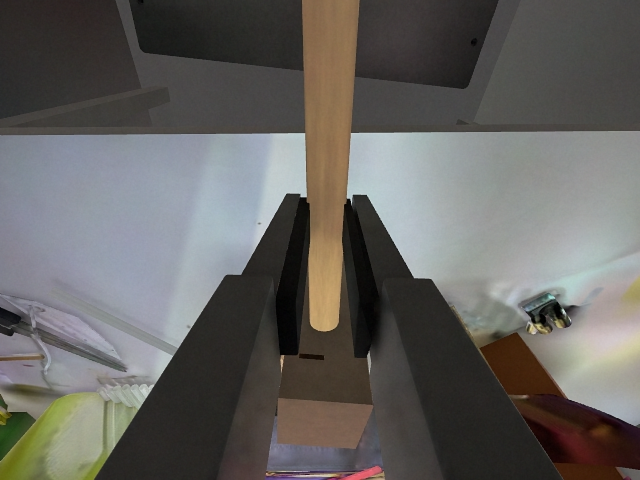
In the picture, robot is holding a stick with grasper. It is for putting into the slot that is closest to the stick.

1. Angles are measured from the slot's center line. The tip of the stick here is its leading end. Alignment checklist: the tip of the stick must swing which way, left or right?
left

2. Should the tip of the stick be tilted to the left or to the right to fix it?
The tip should be tilted to the left.

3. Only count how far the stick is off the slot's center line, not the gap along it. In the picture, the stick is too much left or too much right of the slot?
Too much right

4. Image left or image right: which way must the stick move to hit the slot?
Image left

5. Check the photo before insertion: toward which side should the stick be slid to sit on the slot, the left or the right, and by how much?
The left, 3.5 mm

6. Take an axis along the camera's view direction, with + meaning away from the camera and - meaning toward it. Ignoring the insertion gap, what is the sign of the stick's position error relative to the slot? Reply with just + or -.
-

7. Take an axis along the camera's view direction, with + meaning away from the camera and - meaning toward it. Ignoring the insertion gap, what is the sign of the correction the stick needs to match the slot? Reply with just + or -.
+
